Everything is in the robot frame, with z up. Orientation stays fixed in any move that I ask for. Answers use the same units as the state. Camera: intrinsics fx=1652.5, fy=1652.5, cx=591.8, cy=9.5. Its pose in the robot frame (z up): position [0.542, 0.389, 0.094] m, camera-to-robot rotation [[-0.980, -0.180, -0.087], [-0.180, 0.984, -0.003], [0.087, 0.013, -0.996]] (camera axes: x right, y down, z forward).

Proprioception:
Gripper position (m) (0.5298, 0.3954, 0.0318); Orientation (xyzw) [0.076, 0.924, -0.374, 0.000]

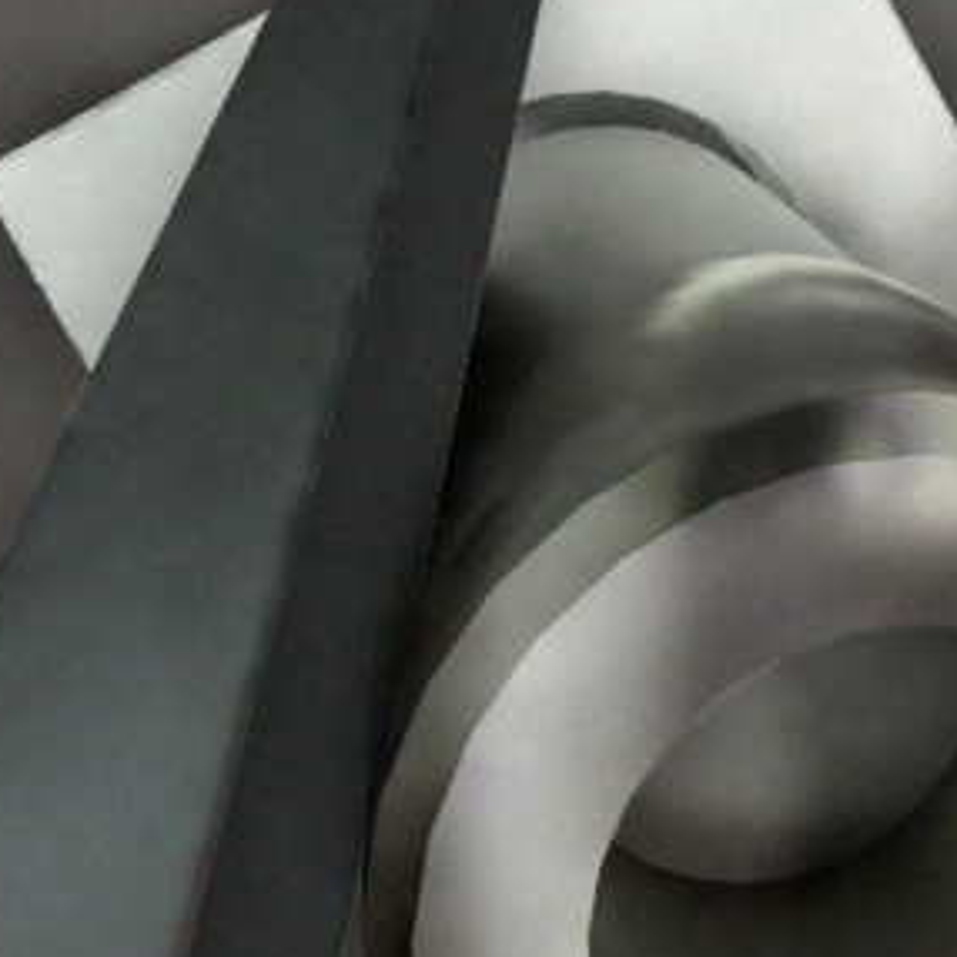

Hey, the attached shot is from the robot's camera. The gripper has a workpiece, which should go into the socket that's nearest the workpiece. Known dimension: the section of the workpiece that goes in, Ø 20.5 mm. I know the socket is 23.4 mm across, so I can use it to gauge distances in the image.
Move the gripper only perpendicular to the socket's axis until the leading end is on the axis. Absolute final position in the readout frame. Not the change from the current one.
(0.5303, 0.3955, 0.0318)
